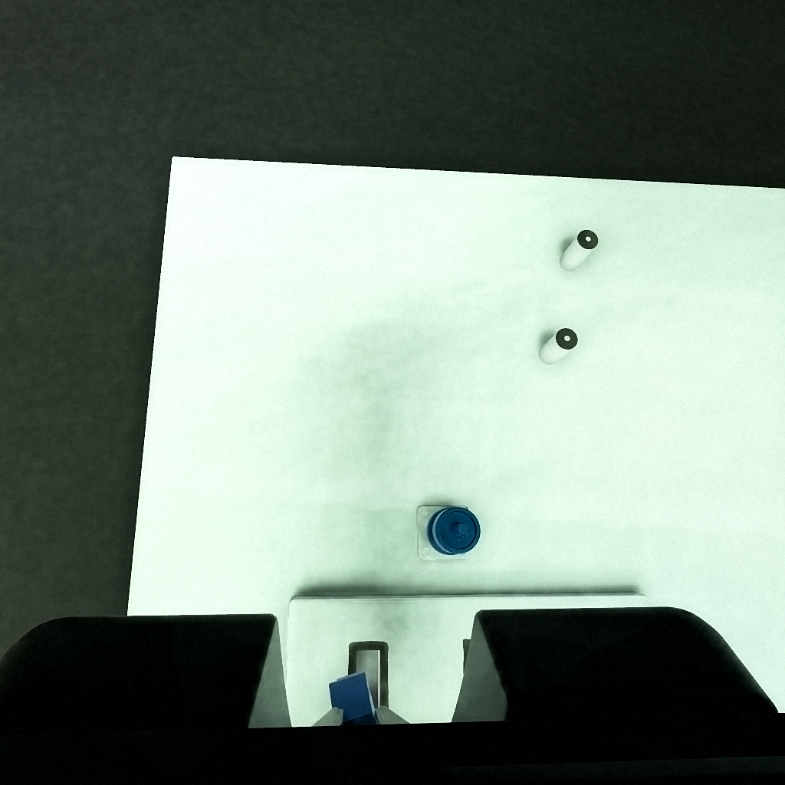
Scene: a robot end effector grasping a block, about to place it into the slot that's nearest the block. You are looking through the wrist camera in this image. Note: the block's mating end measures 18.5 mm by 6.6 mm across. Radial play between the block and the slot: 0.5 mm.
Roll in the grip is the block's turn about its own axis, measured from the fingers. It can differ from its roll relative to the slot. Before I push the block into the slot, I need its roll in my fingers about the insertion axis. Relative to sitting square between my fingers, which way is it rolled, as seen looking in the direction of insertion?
Counterclockwise
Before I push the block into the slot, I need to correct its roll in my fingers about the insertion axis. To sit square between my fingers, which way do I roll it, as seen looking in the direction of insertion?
Clockwise
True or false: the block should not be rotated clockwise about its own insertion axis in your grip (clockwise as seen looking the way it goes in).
False
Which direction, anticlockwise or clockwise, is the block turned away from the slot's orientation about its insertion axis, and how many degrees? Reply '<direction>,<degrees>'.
anticlockwise,16
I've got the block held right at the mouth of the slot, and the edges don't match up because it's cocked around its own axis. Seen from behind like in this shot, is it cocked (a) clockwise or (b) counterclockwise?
b
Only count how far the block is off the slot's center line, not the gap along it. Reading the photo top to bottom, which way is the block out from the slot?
Toward the bottom
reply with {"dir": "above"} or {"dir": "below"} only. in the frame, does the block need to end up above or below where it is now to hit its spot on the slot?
{"dir": "above"}
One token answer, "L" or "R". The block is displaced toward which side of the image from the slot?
L
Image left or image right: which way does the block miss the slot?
Image left
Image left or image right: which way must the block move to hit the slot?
Image right
